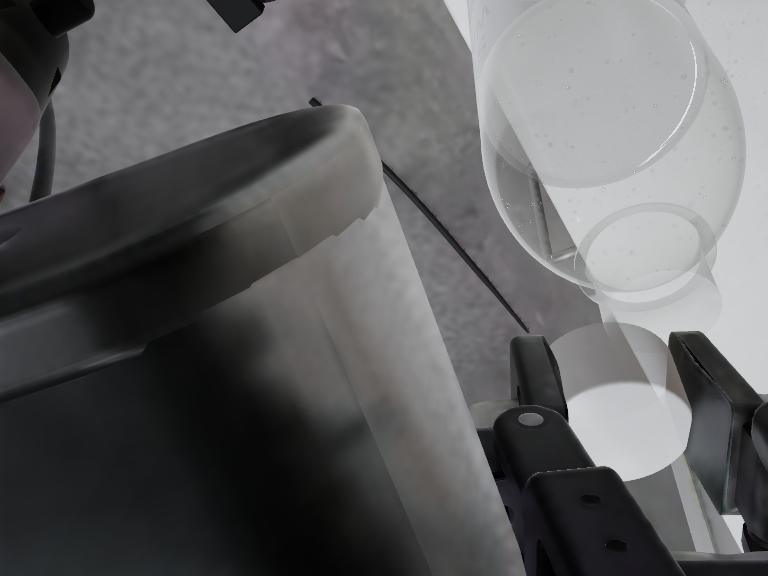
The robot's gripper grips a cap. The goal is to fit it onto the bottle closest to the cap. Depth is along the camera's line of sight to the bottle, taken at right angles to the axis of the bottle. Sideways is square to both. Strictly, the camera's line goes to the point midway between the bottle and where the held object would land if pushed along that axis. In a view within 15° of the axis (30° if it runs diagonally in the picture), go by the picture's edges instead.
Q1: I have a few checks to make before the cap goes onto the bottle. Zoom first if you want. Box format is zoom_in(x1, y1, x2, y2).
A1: zoom_in(338, 110, 768, 540)
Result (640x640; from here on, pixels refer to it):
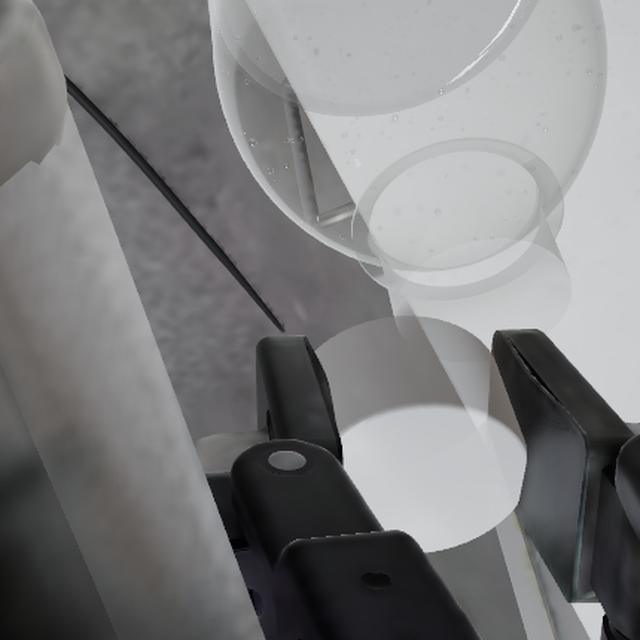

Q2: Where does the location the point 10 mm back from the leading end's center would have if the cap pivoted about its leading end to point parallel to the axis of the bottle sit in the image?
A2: (406, 447)

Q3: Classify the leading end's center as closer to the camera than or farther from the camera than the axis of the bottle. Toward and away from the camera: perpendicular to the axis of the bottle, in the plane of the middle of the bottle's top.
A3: farther

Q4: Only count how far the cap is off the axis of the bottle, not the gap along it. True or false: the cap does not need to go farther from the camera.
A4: True

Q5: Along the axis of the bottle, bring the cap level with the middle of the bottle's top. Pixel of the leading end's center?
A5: (363, 257)

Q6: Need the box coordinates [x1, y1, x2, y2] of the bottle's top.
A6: [352, 144, 565, 302]

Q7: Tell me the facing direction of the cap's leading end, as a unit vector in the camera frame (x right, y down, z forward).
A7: [0.05, -0.60, 0.80]

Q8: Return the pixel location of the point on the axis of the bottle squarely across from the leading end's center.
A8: (501, 364)

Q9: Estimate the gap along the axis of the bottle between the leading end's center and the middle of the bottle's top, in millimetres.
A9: 30.1

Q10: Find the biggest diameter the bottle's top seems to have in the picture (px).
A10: 217

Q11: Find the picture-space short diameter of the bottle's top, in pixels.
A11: 152

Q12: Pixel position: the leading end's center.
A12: (394, 394)

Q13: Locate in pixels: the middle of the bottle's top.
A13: (457, 228)

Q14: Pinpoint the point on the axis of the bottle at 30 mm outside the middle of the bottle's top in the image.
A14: (501, 364)

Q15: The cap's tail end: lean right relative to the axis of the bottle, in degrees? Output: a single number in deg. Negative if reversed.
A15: 1

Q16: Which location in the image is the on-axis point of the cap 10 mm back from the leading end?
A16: (407, 443)

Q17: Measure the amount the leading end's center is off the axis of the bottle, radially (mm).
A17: 15.4
